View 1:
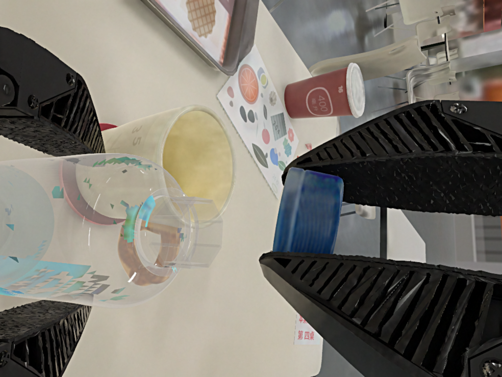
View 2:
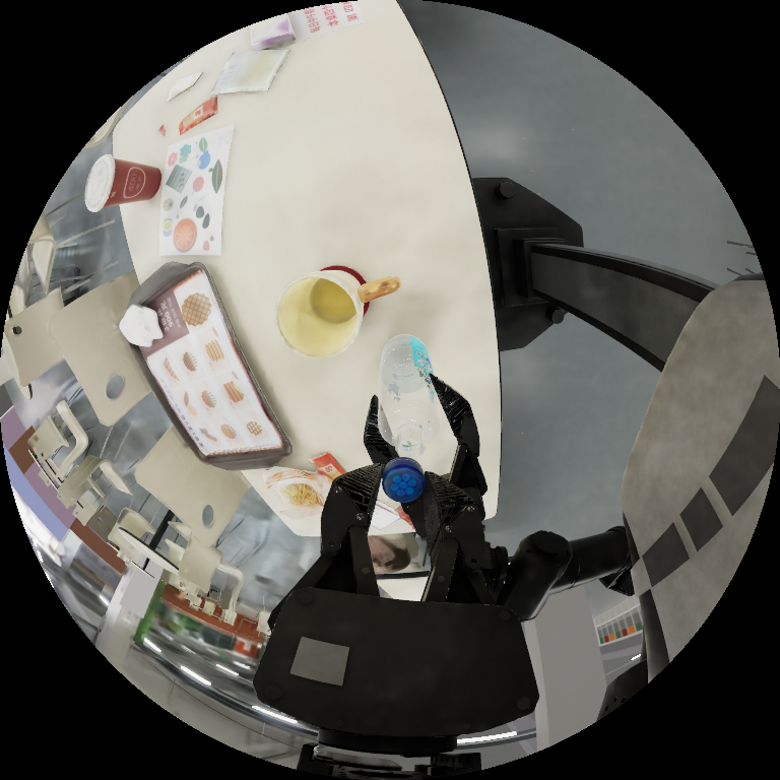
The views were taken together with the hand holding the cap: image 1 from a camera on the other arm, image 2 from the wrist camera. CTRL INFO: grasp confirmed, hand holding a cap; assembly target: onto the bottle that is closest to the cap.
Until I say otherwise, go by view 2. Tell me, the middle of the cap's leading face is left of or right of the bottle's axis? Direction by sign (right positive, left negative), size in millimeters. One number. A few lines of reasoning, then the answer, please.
Leading end at (403, 475), bottle at (410, 449)
Gap along the axis ≈ 29.2 mm
Pushed straight on, it lands at (402, 449)
Its miss has a component of 8.1 px left
Scale that way ≈ 1.2 px/mm
Offset = 8.1 / 1.2 = 6.8 mm
Answer: -6.8

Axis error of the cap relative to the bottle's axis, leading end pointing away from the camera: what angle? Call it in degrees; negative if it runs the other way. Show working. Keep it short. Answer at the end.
Leading end at (403, 475)
10 mm back along its center line: (403, 481)
If it were straight, that would be at (403, 485)
The difference has a component of 3.6 px toward the camera
At about 0.85 px/mm, that's 3.6 / 0.85 = 4.2 mm
Its tail end leans asin(4.2 / 10) = 25° that way, so its leading end points away from the camera
Answer: 25

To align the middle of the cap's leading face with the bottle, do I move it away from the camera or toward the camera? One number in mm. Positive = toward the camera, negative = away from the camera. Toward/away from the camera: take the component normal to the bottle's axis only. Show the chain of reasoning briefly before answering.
View 2: leading end at (403, 475), bottle at (410, 449)
View 1: leading end at (281, 215), bottle at (202, 232)
Let g be the gap along the axis, d the offset away from view 2's camera, and s the offset to the right in view 2
s ≈ -6.7 mm
In view 2 it looks 19.7 mm out along the axis: 0.69 g + 0.72 d + 0.02 s = 19.7
In view 1 it looks 24.5 mm out along the axis: 0.78 g - 0.59 d - 0.23 s = 24.5
Solving: g = 29.1 mm, d = -0.4 mm
Answer: -0.4
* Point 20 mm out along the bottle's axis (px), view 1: (251, 234)
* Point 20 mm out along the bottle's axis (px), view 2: (411, 466)
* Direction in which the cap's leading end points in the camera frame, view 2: [0.04, -0.11, 0.99]
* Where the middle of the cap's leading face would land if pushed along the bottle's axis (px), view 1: (208, 215)

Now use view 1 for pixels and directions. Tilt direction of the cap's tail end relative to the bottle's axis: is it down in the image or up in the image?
Down

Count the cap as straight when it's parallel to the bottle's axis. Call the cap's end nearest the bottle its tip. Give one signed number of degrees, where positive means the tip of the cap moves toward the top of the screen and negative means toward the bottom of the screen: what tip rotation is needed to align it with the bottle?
-10
